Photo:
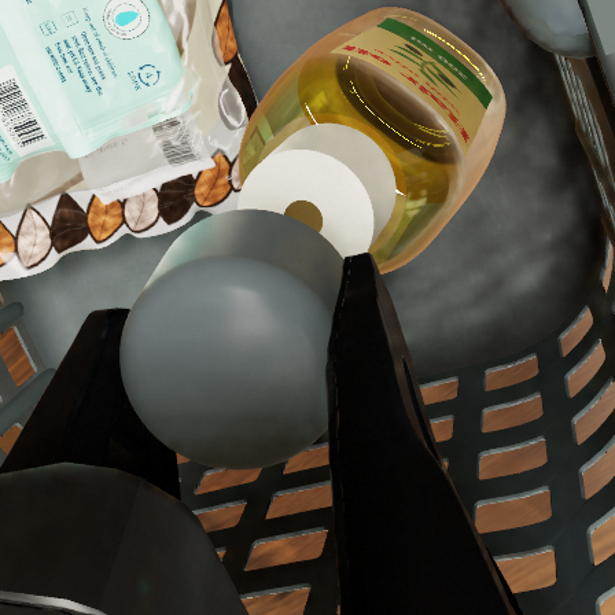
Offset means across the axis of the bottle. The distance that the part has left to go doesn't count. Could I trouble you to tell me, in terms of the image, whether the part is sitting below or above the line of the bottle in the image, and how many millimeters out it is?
Below, 4 mm

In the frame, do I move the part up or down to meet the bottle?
up

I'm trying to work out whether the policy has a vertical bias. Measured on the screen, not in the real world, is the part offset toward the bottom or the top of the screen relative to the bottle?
Bottom

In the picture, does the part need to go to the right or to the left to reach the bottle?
It needs to go to the left.

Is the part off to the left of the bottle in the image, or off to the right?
It's off to the right.

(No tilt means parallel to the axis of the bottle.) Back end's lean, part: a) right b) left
a

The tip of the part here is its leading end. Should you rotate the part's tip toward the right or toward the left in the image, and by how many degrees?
Toward the right, 9°

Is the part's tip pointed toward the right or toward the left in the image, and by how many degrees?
Toward the left, 9°
